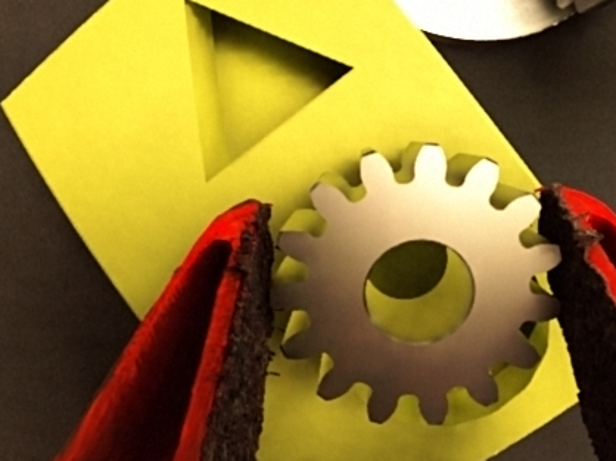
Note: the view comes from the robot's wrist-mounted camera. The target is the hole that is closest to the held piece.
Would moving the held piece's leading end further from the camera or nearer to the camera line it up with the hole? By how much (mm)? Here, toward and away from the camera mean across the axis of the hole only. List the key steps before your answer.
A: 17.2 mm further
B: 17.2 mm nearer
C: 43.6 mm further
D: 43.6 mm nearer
Leading end at (405, 258), hole at (439, 333)
Gap along the axis ≈ 7.1 mm
Pushed straight in, it lands at (407, 248)
Its miss has a component of 83.2 px nearer to the camera
Scale that way ≈ 4.84 px/mm
Offset = 83.2 / 4.84 = 17.2 mm
Final answer: A
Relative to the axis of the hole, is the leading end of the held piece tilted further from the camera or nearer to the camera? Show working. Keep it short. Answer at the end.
If it were straight, the held piece would be seen about 16° from end-on
It's seen about 12° from end-on
Its rear end leans 16 - 12 = 4° nearer to the camera, so its leading end points further from the camera
Final answer: Further
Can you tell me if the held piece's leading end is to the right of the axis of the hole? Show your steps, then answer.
Leading end at (405, 258), hole at (439, 333)
Gap along the axis ≈ 7.1 mm
Pushed straight in, it lands at (407, 248)
Its miss has a component of 38.7 px to the left
Scale that way ≈ 5.24 px/mm
Offset = 38.7 / 5.24 = 7.4 mm
Final answer: No
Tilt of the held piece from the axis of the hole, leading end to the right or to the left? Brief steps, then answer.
Leading end at (405, 258)
20 mm back along its center line: (416, 284)
If it were straight, that would be at (398, 295)
The difference has a component of 17.0 px to the right
At about 6.83 px/mm, that's 17.0 / 6.83 = 2.5 mm
Its rear end leans asin(2.5 / 20) = 7° that way, so its leading end points to the left
Final answer: Left
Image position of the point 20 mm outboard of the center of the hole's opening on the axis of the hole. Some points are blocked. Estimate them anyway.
(439, 378)
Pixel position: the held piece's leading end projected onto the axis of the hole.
(439, 348)
